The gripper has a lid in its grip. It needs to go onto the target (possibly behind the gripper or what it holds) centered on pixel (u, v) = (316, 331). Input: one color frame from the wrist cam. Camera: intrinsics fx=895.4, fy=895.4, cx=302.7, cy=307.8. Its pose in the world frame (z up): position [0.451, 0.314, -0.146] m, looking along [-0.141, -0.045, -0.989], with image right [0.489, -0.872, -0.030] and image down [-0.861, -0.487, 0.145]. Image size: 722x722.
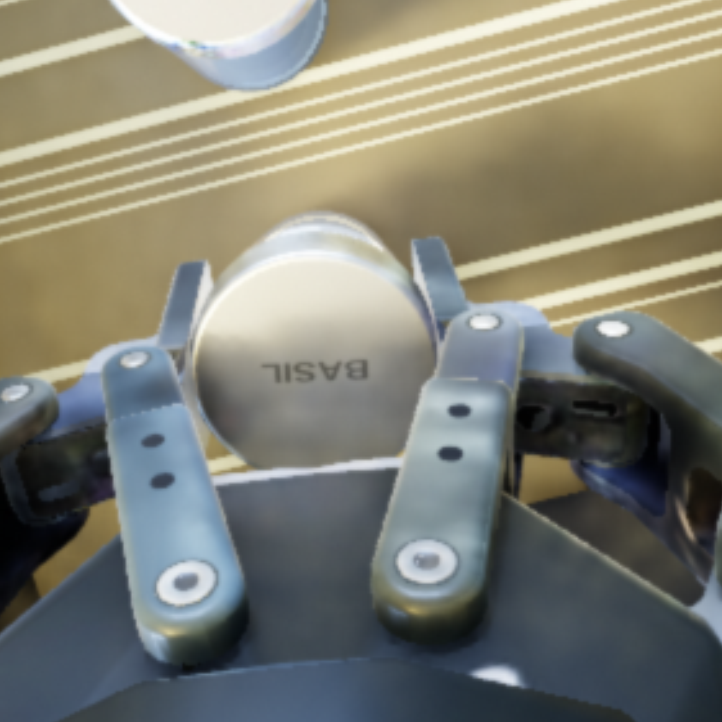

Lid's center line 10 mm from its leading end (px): (315, 365)
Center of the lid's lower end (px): (315, 344)
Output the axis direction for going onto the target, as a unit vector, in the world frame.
[0.00, 0.00, -1.00]
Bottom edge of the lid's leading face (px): (315, 448)
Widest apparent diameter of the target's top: 206 px
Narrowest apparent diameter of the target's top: 200 px
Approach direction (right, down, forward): [0.03, -0.14, 0.99]
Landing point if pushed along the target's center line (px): (316, 331)
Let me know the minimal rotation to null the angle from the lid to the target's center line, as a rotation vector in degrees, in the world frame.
[-6, 10, 0]
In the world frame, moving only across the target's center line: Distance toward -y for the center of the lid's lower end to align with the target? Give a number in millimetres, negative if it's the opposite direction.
0
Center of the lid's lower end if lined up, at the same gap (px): (315, 344)
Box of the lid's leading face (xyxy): [197, 230, 433, 447]
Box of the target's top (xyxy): [214, 229, 418, 429]
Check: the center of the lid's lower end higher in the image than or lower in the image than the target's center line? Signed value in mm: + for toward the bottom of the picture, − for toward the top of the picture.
0
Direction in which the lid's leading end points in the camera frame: [0.03, -0.35, 0.94]
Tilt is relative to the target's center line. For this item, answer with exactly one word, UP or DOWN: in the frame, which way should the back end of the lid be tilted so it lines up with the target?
UP
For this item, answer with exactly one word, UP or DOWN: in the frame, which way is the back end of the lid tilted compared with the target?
DOWN
